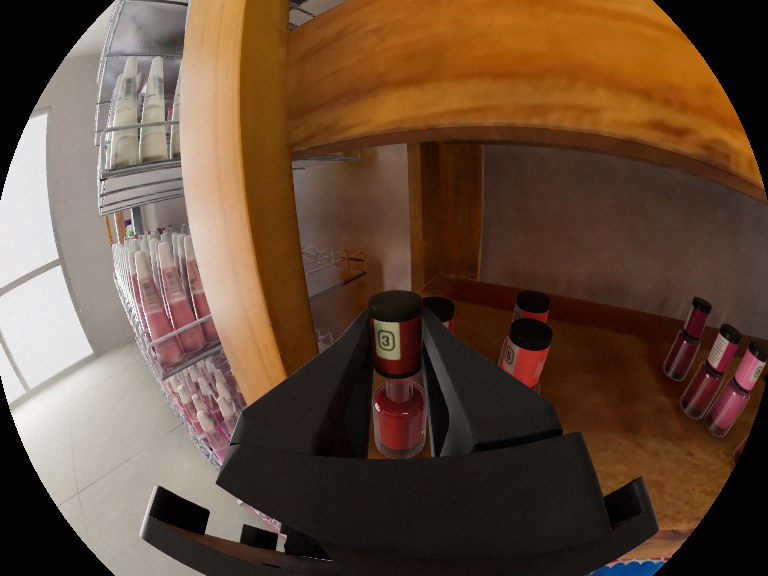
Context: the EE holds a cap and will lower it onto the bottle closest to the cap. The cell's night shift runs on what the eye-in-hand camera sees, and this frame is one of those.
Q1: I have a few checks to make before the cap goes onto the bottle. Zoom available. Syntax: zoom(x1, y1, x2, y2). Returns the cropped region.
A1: zoom(330, 280, 470, 420)
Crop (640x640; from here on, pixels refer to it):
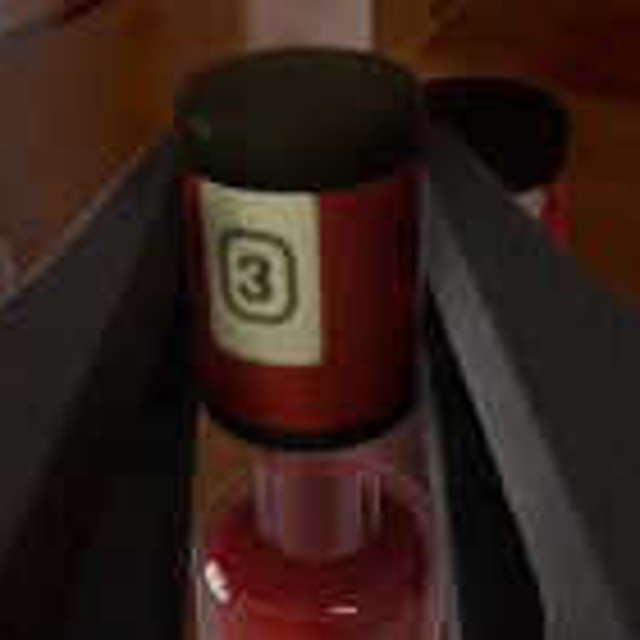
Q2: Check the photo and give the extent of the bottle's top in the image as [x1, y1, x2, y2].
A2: [254, 400, 381, 483]
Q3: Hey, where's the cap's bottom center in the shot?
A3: x=310, y=386
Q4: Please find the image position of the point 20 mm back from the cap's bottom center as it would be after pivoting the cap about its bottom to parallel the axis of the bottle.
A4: x=307, y=213
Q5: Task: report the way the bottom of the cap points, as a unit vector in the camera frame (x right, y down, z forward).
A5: [0.06, 0.95, 0.31]
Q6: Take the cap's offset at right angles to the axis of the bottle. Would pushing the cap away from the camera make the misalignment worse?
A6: No
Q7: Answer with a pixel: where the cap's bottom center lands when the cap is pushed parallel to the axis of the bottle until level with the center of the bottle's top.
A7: x=312, y=451
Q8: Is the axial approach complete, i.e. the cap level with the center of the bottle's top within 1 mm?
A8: No
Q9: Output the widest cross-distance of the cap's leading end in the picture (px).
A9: 220
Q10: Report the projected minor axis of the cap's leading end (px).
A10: 124
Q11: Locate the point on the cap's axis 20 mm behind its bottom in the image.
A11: x=303, y=204
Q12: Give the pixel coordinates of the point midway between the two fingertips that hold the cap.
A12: x=302, y=178
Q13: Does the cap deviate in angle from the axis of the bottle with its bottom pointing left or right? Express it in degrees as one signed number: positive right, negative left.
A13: 1.0
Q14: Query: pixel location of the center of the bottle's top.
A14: x=317, y=440
